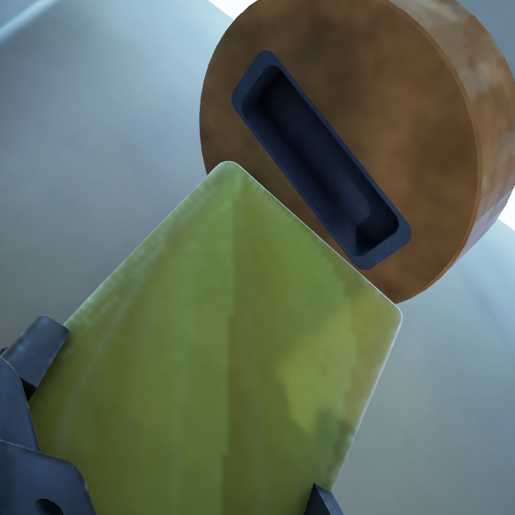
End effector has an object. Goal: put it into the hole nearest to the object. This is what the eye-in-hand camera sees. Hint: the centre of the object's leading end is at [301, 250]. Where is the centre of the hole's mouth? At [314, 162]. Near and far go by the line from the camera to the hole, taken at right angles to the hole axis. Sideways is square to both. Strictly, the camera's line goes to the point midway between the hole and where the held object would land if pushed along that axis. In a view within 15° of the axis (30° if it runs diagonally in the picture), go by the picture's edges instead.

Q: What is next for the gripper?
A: Swing the object's rear end 17 degrees up in the image, pivoting on its leading end. Move the object 22 mm up in the image and 4 mm farther from the camera. Then push it straight in.
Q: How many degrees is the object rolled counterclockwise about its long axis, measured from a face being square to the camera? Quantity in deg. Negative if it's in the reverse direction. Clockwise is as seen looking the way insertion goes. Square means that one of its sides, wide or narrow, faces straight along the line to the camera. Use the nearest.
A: -12
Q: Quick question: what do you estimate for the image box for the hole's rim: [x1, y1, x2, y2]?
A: [237, 58, 404, 261]
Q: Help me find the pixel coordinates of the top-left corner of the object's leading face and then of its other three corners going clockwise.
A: [232, 154], [407, 310], [361, 334], [201, 193]
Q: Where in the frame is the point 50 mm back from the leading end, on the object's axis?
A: [213, 382]
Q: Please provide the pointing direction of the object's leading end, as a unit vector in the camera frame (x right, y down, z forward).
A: [0.47, -0.61, 0.64]
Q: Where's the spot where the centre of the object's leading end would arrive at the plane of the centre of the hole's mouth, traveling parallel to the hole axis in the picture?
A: [355, 214]
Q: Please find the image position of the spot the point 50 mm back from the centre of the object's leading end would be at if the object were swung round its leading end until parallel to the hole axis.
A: [173, 332]
